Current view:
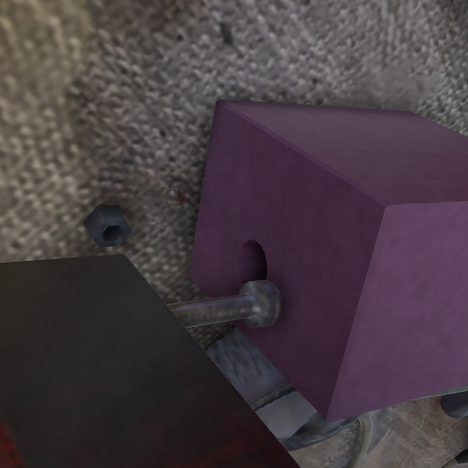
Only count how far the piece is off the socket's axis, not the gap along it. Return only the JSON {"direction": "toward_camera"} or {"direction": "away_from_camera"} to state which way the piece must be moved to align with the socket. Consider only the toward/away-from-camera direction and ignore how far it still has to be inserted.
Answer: {"direction": "away_from_camera"}
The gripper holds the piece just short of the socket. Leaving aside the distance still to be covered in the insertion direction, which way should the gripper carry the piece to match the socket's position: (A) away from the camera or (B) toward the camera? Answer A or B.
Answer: A
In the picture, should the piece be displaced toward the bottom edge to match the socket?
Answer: No
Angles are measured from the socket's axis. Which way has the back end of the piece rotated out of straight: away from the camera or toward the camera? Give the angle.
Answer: Toward the camera, 8°
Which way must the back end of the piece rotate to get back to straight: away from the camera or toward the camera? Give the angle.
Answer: Away from the camera, 8°
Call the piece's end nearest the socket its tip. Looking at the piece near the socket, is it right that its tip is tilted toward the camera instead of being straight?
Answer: No
